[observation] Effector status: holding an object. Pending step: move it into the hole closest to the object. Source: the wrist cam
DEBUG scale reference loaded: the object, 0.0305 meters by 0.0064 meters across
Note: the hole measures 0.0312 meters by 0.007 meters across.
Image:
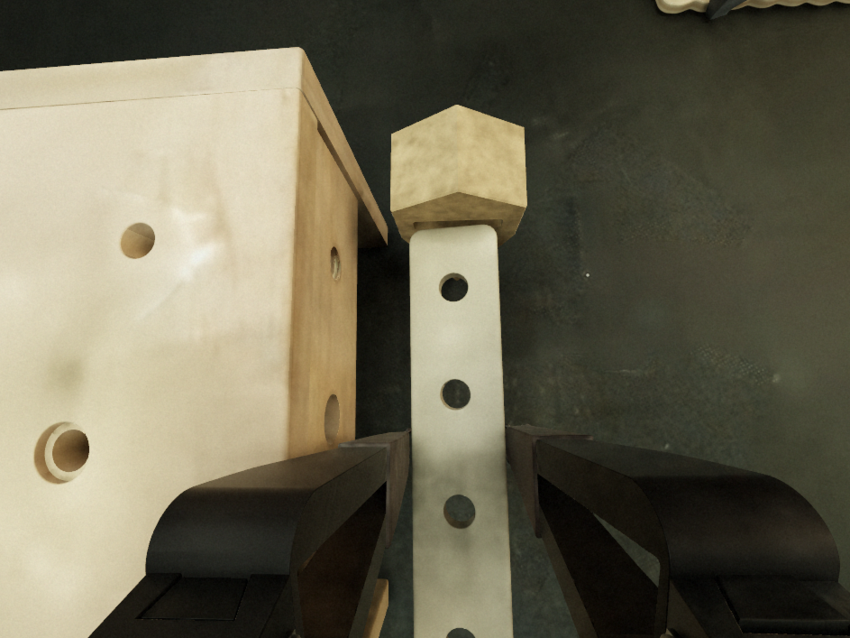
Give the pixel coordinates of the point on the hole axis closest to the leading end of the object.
(457, 228)

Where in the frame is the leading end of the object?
(453, 228)

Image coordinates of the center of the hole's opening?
(457, 224)

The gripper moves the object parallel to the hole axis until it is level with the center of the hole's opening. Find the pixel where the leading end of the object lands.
(453, 225)

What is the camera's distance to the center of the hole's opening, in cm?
14.0 cm

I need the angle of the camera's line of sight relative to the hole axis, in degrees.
68

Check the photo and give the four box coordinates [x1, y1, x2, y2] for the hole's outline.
[412, 219, 503, 229]

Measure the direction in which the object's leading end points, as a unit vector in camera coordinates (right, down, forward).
[-0.01, -0.99, 0.14]

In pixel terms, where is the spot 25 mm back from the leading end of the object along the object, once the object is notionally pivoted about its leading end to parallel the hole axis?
(453, 298)

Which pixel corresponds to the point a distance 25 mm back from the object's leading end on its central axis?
(454, 298)

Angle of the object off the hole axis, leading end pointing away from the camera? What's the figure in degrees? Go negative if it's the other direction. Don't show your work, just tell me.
0

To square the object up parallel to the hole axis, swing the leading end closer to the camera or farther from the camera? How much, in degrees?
0°

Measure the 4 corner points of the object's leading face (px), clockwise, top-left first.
(413, 228), (492, 222), (492, 229), (416, 234)

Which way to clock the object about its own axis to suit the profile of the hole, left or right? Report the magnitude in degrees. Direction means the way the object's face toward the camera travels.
5° right

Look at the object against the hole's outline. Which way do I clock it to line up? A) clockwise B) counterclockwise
A

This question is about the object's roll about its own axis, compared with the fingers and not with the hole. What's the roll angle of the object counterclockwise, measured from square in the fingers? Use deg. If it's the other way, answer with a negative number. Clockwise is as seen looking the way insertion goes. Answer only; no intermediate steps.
+5

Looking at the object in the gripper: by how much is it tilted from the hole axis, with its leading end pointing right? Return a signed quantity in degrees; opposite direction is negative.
-1

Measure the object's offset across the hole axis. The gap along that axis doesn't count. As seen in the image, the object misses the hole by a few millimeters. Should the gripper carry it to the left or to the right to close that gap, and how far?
To the right, 2 mm
